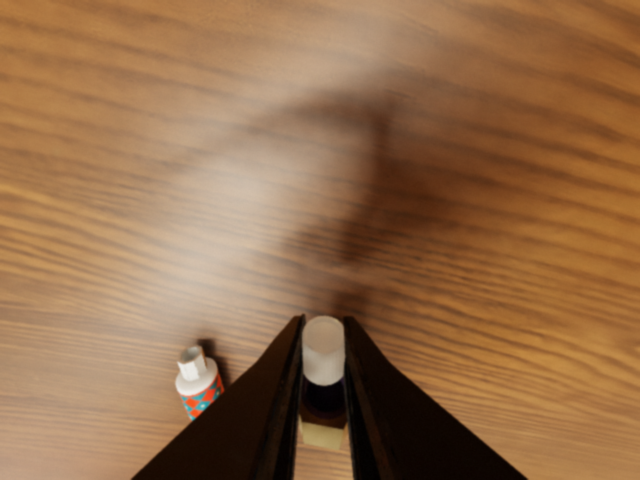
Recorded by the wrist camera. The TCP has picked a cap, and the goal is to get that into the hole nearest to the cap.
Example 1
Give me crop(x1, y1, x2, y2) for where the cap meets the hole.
crop(250, 310, 380, 440)
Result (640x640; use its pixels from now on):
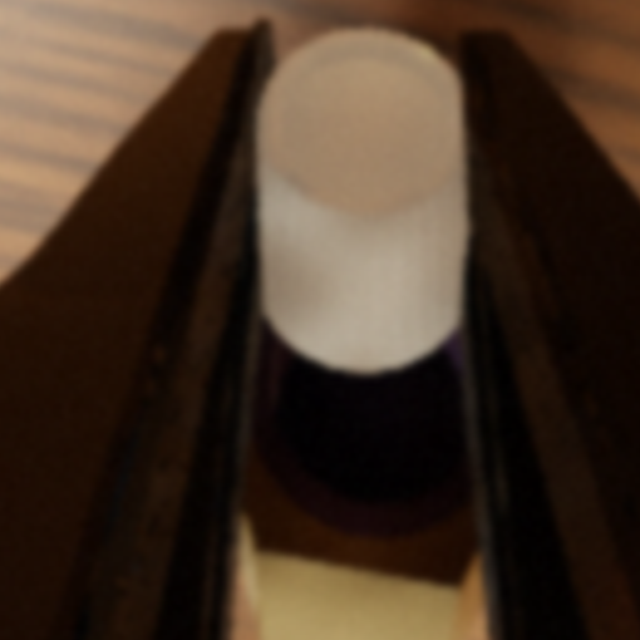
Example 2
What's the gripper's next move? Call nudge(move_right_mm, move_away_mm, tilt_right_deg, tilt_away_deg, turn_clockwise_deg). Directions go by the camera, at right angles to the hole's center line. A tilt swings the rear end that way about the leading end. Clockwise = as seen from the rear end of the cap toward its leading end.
nudge(1.7, -1.9, 1, -5, 0)
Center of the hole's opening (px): (377,373)
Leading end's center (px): (363,255)
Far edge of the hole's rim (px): (382,263)
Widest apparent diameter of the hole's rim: 241 px
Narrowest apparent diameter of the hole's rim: 213 px
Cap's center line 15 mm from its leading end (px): (365,134)
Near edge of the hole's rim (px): (370,503)
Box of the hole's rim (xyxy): [270, 263, 484, 502]
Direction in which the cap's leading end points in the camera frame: [0.00, 0.86, 0.50]
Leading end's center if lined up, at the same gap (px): (382,282)
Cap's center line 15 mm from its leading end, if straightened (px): (367,150)
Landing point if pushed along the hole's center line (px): (359,347)
